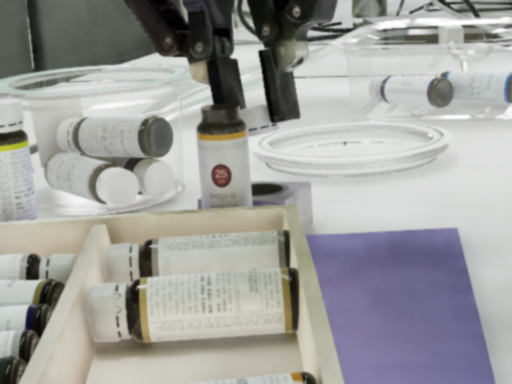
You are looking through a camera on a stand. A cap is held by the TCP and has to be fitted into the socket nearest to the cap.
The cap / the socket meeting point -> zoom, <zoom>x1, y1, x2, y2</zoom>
<zoom>170, 90, 320, 240</zoom>
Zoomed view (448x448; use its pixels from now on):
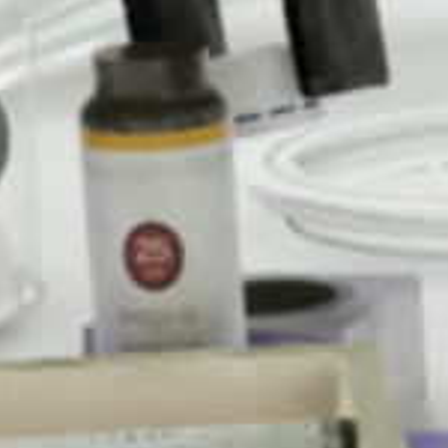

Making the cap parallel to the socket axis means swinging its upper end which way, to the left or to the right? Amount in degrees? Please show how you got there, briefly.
Lower end at (267, 130)
10 mm back along its center line: (255, 72)
If it were straight, that would be at (263, 71)
The difference has a component of 8.5 px to the left
At about 5.94 px/mm, that's 8.5 / 5.94 = 1.4 mm
Its upper end leans asin(1.4 / 10) = 8° that way, so its lower end points to the right
Final answer: 8° right

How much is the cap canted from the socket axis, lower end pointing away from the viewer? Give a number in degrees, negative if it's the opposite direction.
-7

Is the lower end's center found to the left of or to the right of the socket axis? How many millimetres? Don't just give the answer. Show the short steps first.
Lower end at (267, 130), socket at (264, 297)
Gap along the axis ≈ 28.6 mm
Pushed straight in, it lands at (277, 294)
Its miss has a component of 13.1 px to the right
Scale that way ≈ 5.86 px/mm
Offset = 13.1 / 5.86 = 2.2 mm
Final answer: 2.2 mm right

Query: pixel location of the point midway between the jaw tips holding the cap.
(272, 107)

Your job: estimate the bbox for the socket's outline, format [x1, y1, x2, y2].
[191, 280, 337, 315]

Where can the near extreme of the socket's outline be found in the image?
(265, 314)

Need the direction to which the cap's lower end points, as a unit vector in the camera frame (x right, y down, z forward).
[0.21, 0.97, 0.11]

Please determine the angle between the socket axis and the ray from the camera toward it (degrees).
77

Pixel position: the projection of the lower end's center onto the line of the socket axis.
(254, 132)

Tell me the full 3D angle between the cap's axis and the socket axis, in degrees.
11
